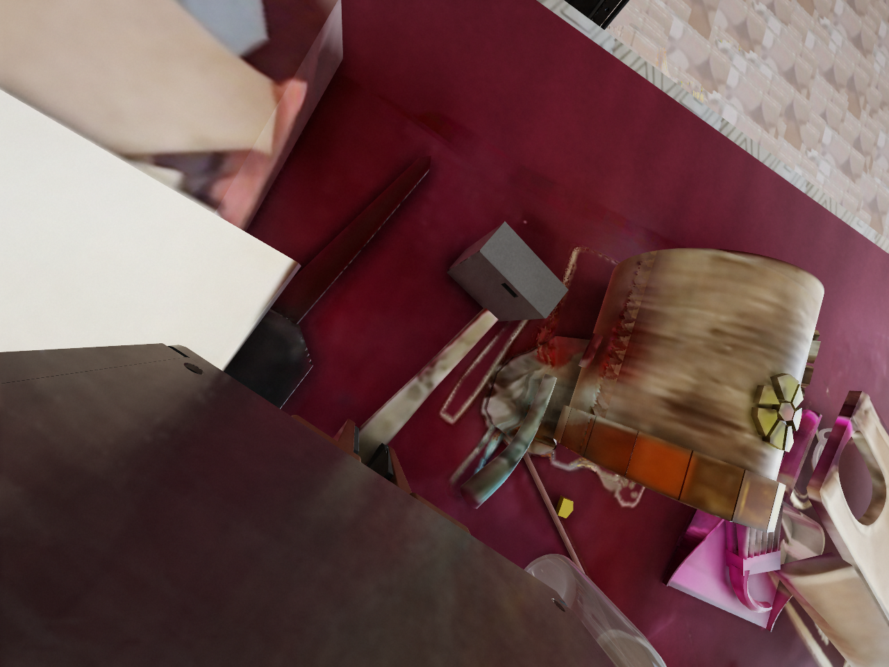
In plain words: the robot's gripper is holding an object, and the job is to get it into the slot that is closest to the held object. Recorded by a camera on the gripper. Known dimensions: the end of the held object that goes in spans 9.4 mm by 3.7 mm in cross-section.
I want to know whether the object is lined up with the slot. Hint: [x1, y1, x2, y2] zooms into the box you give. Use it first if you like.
[420, 240, 540, 360]
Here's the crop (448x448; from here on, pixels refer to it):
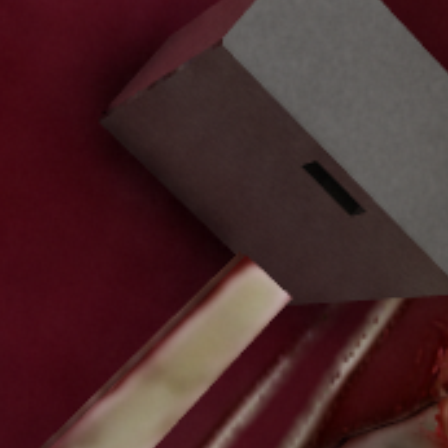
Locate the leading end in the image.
[265, 274]
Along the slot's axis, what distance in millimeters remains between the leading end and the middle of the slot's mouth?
18.7 mm
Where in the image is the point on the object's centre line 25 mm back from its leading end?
[138, 407]
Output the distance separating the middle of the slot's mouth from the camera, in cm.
17.6 cm
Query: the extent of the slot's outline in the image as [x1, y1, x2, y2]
[300, 160, 367, 216]
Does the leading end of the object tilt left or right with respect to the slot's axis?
right
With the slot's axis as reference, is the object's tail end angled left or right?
left
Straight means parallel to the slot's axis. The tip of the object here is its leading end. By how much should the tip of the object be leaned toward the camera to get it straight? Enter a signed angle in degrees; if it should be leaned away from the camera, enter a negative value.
-15°
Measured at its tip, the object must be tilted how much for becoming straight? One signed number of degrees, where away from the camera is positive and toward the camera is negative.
+15°
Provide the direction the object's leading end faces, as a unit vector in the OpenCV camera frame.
[0.68, -0.73, -0.08]
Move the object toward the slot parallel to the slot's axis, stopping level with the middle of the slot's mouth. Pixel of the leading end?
[348, 173]
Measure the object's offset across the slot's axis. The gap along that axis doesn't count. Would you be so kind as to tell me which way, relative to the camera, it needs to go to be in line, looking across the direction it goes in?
Away from the camera
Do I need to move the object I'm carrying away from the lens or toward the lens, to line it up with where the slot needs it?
I need to move it away from the lens.
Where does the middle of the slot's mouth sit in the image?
[333, 189]
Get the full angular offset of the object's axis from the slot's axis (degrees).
15°
